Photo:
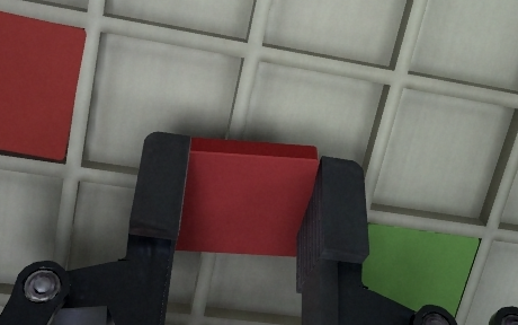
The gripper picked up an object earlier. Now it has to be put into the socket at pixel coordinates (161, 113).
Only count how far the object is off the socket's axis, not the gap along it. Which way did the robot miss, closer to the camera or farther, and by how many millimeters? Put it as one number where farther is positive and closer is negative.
+14.6 mm

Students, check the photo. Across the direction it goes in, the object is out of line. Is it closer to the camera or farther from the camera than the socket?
Farther

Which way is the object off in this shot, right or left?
It's off to the right.

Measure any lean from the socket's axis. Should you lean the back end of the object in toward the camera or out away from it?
toward

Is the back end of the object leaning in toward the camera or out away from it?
away

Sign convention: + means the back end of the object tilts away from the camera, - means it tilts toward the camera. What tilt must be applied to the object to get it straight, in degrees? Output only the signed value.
-20

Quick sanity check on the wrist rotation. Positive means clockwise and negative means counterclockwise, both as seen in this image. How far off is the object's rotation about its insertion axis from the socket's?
-7°

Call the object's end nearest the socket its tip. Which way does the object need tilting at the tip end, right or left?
Left

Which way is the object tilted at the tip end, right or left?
Right
